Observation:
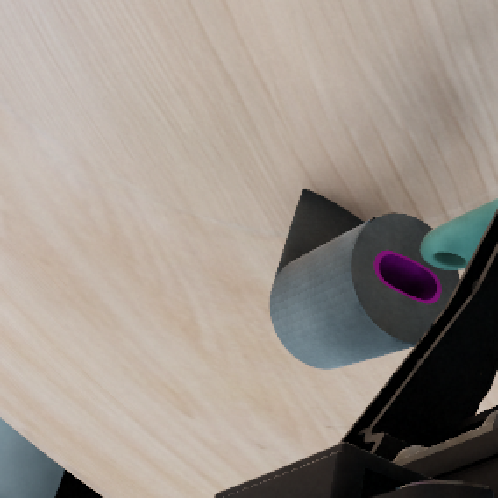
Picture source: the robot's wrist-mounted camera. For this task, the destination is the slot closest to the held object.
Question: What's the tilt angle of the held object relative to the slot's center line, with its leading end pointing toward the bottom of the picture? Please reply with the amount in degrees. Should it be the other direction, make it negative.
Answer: -2
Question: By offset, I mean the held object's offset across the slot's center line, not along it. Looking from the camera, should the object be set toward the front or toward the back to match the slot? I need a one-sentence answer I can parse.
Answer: It should be set toward the back.
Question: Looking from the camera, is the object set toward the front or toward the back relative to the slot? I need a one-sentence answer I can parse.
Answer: It is set toward the front.
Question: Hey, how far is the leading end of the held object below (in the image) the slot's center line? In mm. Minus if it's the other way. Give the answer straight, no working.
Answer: -2.6
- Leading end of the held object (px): [430, 256]
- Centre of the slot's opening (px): [408, 277]
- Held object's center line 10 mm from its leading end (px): [456, 247]
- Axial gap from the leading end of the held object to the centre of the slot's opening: 14.8 mm
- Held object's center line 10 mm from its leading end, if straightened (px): [455, 246]
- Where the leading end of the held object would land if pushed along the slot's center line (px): [397, 271]
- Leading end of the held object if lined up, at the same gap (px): [442, 263]
